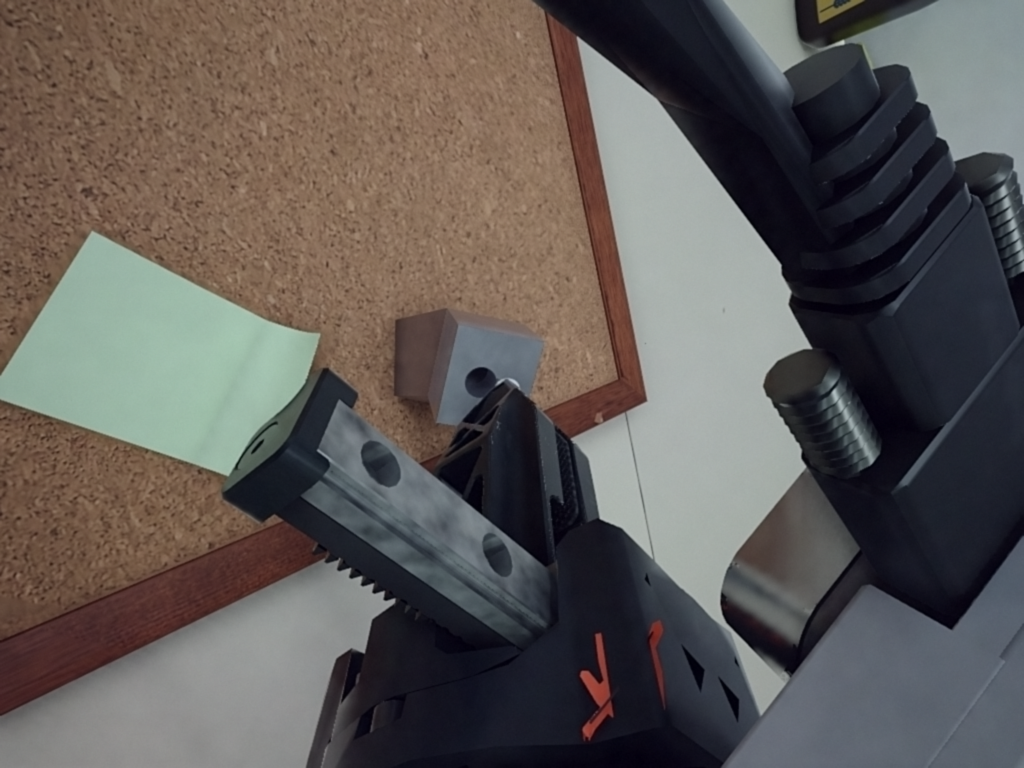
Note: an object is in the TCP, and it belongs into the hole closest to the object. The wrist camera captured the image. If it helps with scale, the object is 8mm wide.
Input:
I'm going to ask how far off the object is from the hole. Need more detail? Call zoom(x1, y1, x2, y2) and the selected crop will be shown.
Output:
zoom(430, 320, 550, 440)
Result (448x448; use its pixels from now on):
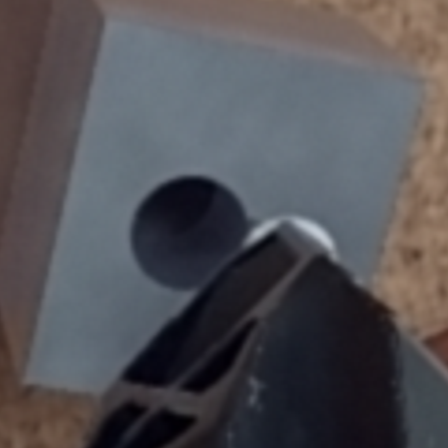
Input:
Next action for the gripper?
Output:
Tilt the object's tail end 2 deg left and 2 deg up in the image, pivoting on its leading end. Move the object 5.0 mm left and 1.1 mm down in the image. Then slide it straight in.
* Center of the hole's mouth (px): (189, 233)
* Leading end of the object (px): (249, 216)
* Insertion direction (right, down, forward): [-0.23, -0.30, 0.93]
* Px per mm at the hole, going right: 11.9
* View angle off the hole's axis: 20 deg
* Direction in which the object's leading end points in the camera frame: [-0.27, -0.34, 0.90]
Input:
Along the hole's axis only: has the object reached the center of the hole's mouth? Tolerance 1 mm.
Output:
Yes
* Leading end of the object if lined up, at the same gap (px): (189, 233)
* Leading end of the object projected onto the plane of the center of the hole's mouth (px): (249, 216)
